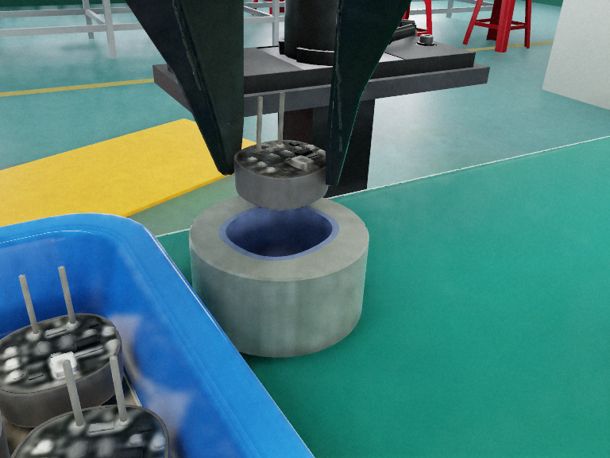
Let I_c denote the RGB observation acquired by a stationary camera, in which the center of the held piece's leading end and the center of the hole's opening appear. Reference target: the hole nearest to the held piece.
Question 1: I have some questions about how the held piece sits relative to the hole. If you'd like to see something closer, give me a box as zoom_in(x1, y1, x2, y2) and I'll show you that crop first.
zoom_in(190, 70, 450, 330)
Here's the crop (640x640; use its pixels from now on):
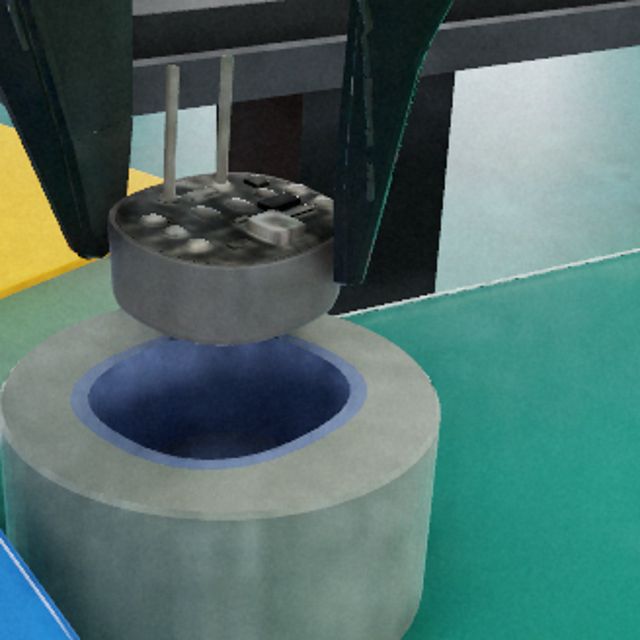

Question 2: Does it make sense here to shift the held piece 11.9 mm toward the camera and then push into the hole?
No. Swing the held piece's back end 2 degrees left, pivoting on its bottom. Then make that move, and push it straight in.

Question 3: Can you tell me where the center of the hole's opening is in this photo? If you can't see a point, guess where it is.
x=220, y=390

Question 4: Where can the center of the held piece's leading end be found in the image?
x=226, y=296

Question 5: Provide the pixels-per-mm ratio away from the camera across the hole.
4.3

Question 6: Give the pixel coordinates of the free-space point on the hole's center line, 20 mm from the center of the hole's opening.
x=223, y=225

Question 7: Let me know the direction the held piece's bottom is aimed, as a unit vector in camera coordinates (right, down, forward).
[-0.07, 0.86, 0.50]

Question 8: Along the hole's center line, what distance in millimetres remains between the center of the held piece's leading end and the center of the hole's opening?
6.1 mm

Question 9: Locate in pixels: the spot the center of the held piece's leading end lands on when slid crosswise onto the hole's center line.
x=221, y=342

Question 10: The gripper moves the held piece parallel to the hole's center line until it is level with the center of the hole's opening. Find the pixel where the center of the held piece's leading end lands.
x=225, y=342

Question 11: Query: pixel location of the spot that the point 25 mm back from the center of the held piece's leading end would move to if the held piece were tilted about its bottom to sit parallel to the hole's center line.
x=229, y=89
